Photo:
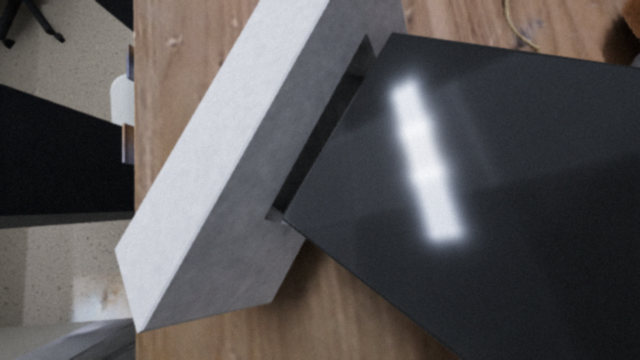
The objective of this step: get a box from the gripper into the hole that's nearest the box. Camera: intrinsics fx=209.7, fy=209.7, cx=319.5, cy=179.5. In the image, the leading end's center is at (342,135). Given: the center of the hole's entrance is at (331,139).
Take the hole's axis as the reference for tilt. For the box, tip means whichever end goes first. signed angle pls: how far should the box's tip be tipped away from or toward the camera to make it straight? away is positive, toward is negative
+7.8°
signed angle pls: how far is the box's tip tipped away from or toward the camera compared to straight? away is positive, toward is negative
-7.8°
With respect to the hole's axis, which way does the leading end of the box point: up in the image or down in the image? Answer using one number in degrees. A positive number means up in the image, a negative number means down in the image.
5.8
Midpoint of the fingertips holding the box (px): (577,239)
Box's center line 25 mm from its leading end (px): (411,166)
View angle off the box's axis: 63.1°
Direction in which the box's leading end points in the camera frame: [-0.77, -0.45, 0.45]
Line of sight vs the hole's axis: 52.8°
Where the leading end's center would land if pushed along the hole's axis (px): (331,132)
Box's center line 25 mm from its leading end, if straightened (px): (412,157)
